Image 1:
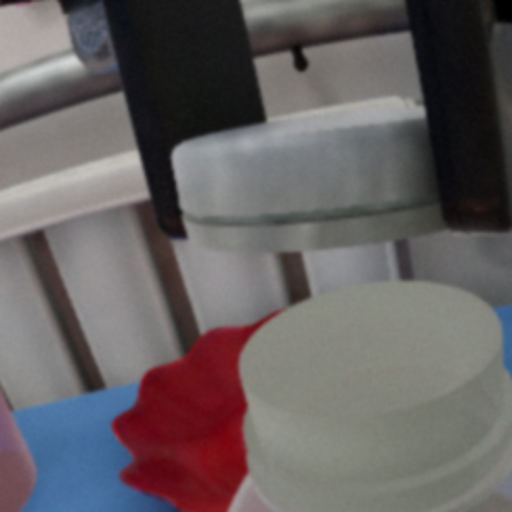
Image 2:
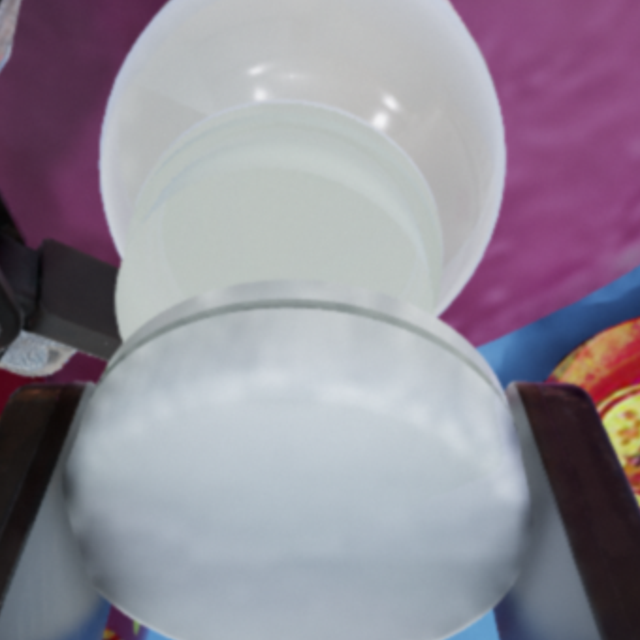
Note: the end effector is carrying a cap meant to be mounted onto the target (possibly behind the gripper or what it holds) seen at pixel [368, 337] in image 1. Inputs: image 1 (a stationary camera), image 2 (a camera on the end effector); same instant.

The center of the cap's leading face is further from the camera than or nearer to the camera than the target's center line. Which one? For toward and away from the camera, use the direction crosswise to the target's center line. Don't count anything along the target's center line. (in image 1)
Further
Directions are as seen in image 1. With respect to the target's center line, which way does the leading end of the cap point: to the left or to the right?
Left
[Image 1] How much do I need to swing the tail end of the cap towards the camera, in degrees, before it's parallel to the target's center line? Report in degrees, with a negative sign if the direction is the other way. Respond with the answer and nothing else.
+6.3
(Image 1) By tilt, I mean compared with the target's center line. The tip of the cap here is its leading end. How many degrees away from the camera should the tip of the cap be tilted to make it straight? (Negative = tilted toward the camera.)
6.3°
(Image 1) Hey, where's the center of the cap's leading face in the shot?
(339, 211)
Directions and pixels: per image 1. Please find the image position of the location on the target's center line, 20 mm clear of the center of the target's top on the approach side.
(339, 191)
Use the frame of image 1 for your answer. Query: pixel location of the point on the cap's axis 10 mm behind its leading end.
(328, 134)
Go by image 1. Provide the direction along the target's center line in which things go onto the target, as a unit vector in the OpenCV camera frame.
[0.24, 0.80, 0.55]
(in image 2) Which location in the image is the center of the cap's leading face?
(300, 449)
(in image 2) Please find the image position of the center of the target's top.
(273, 322)
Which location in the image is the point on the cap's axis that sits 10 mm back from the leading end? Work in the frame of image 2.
(294, 537)
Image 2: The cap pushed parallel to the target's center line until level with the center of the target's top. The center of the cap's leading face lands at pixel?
(307, 358)
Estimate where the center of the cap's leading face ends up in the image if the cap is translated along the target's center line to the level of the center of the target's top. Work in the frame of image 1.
(360, 318)
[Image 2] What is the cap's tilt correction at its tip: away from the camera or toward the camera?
The tip needs 7.5° away from the camera.
